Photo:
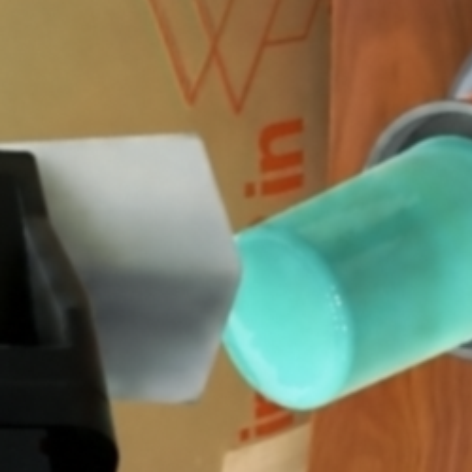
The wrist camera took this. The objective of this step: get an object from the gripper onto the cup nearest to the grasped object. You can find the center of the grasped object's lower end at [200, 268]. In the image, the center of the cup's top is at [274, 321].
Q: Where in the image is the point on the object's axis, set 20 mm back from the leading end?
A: [89, 269]
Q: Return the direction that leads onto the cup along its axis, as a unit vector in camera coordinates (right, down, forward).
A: [0.85, -0.23, 0.48]
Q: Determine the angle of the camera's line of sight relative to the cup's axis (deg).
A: 49°
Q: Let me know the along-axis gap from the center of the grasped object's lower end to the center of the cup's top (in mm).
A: 21.5 mm
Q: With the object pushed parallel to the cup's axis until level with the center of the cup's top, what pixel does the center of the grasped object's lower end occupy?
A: [283, 237]
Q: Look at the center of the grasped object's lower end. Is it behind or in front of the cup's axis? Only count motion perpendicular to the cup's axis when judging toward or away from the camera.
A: In front
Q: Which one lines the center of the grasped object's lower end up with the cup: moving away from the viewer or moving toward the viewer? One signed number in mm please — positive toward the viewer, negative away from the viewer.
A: -11.2
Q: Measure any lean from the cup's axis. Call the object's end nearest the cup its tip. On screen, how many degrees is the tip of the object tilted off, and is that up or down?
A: 20°, down
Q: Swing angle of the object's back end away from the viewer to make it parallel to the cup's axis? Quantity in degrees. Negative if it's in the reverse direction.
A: -20
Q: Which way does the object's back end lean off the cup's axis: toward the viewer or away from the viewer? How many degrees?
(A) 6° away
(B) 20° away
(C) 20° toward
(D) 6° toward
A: B
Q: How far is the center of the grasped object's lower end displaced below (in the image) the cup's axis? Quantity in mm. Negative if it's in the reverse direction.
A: -14.3
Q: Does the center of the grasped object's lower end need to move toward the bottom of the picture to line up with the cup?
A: Yes
